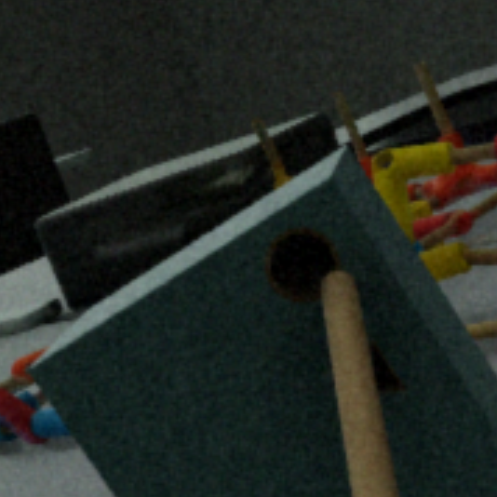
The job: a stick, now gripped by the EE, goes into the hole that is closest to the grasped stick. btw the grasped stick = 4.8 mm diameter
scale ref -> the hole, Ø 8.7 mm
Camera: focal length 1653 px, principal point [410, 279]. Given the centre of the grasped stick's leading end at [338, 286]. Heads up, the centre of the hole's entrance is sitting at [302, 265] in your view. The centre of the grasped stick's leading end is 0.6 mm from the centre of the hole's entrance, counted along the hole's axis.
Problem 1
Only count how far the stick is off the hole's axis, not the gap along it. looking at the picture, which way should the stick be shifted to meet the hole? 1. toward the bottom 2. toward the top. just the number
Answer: 2
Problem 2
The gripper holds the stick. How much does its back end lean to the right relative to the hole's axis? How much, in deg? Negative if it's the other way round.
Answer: +7.6
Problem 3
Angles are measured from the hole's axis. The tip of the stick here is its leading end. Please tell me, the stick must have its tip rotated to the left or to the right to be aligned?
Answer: To the right.
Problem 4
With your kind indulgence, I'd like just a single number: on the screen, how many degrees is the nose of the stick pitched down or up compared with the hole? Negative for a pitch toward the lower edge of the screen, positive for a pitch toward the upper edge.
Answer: +14.3°
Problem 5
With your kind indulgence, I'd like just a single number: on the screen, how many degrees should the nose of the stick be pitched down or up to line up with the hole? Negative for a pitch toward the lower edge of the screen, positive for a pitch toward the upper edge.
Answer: -14.3°
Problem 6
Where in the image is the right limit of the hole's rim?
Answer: [335, 265]
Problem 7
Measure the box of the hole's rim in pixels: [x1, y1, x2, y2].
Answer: [269, 233, 334, 297]
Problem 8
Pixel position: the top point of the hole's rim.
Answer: [301, 232]
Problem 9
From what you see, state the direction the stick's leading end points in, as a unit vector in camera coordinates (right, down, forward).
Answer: [-0.12, -0.42, 0.90]
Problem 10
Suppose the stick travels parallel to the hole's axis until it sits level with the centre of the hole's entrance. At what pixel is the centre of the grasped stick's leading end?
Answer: [338, 285]
